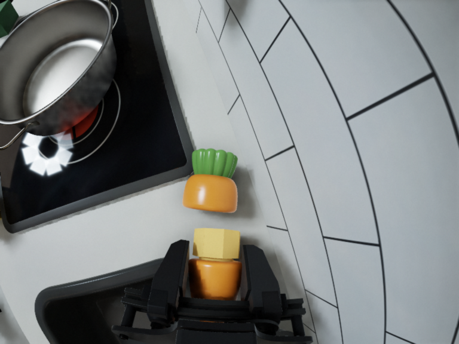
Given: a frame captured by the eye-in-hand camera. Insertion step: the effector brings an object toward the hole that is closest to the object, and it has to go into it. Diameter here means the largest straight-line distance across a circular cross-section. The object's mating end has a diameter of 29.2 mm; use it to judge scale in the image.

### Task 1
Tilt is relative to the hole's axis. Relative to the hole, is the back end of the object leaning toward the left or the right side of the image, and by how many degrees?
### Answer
Toward the right side, 2 degrees
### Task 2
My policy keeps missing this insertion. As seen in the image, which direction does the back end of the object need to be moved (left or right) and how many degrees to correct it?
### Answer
Left, 2 degrees
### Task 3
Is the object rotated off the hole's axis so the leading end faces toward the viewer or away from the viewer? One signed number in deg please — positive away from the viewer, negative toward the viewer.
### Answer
12
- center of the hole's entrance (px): (208, 210)
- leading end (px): (218, 230)
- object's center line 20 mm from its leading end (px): (216, 260)
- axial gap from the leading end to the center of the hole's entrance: 13 mm
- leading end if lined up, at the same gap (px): (206, 229)
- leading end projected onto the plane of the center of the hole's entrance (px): (220, 211)
